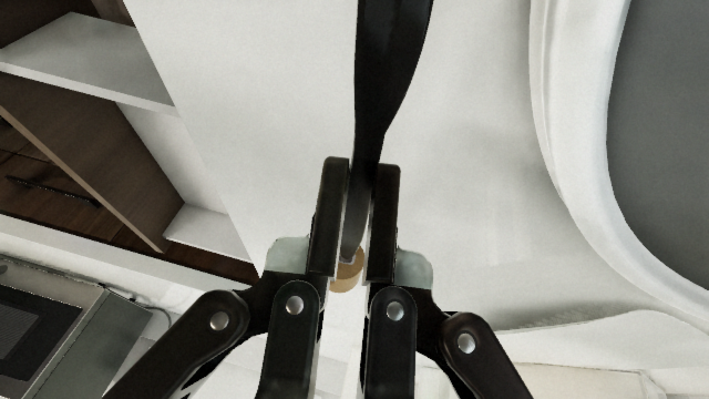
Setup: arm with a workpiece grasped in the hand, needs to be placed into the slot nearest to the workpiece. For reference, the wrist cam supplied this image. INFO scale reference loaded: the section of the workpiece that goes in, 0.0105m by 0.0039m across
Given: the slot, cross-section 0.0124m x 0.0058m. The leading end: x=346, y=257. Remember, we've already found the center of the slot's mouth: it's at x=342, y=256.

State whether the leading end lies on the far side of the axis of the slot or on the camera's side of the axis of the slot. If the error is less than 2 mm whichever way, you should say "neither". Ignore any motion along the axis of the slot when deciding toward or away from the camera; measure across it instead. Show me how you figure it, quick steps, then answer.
Leading end at x=346, y=257, slot at x=342, y=256
Gap along the axis ≈ 1.6 mm
Pushed straight in, it lands at x=346, y=258
Its miss has a component of 0.4 px towards the camera
Scale that way ≈ 1.6 px/mm
Offset = 0.4 / 1.6 = 0.2 mm
Answer: neither

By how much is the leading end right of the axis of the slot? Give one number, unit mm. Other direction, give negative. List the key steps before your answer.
Leading end at x=346, y=257, slot at x=342, y=256
Gap along the axis ≈ 1.6 mm
Pushed straight in, it lands at x=346, y=258
Its miss has a component of 4.8 px right
Scale that way ≈ 1.7 px/mm
Offset = 4.8 / 1.7 = 2.8 mm
Answer: 2.8

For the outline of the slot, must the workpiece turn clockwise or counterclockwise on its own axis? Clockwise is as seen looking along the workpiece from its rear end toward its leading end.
Clockwise

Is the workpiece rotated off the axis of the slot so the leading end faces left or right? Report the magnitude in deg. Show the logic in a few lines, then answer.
Leading end at x=346, y=257
50 mm back along its center line: x=353, y=213
If it were straight, that would be at x=355, y=212
The difference has a component of 2.0 px left
At about 2.28 px/mm, that's 2.0 / 2.28 = 0.9 mm
Its rear end leans asin(0.9 / 50) = 1° that way, so its leading end points right
Answer: Right, 1°

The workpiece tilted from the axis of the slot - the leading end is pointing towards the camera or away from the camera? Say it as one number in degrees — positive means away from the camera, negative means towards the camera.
1

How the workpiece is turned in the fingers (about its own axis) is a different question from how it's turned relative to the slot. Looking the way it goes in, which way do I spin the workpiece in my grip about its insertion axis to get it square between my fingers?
Clockwise

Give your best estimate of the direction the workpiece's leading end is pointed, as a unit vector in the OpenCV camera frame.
[-0.08, 0.55, 0.83]

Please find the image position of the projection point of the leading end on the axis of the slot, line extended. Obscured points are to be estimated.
x=342, y=255
